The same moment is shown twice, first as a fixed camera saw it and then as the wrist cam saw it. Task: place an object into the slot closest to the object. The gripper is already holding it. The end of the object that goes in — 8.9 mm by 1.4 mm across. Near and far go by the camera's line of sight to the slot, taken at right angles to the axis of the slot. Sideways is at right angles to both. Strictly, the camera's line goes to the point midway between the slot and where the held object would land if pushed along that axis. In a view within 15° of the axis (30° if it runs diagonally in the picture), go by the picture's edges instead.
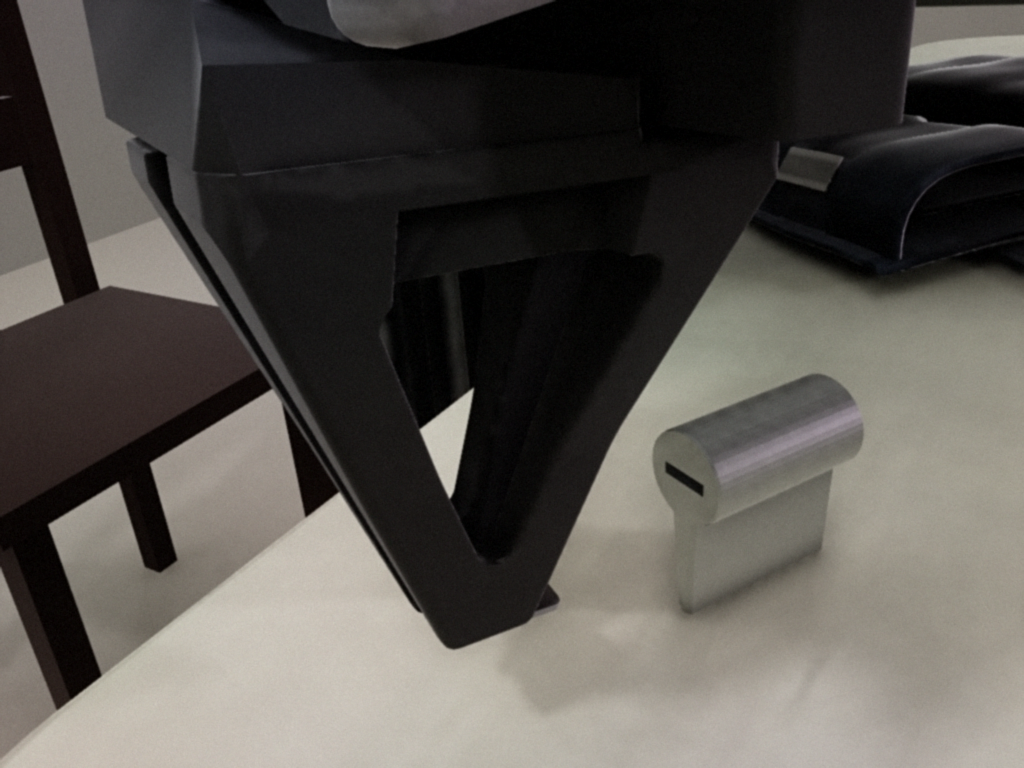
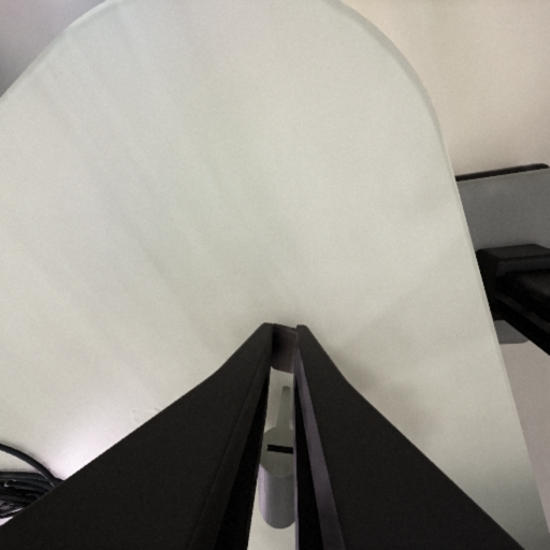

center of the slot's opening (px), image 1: (683, 478)
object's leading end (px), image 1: (548, 586)
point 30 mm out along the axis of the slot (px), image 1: (534, 541)
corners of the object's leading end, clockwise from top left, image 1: (536, 566), (563, 602), (561, 608), (535, 572)
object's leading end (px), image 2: (282, 370)
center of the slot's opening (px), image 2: (280, 449)
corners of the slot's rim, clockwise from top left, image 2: (267, 444), (294, 447), (294, 454), (266, 450)
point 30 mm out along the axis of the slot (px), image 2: (281, 388)
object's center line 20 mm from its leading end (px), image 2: (283, 327)
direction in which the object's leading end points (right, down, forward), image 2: [0.00, 0.86, 0.52]
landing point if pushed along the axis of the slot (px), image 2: (281, 424)
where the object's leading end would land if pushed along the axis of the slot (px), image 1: (685, 525)
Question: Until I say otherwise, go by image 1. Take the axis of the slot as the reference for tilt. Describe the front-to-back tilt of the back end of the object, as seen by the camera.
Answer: Leaning toward the camera
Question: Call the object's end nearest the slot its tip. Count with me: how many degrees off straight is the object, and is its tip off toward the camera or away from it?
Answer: 5 degrees, away from the camera.
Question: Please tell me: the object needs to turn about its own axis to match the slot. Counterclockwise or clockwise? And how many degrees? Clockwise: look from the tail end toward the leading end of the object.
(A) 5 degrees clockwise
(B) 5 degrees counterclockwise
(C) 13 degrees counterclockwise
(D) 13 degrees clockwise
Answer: C
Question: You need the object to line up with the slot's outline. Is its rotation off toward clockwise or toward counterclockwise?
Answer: It's off toward clockwise.
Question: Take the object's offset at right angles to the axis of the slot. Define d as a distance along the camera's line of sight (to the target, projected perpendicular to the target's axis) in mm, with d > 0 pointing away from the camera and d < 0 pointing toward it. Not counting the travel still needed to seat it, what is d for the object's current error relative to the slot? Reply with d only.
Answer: 5.8
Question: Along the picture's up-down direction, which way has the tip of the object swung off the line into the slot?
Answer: Downward
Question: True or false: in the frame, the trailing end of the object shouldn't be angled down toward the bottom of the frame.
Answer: False
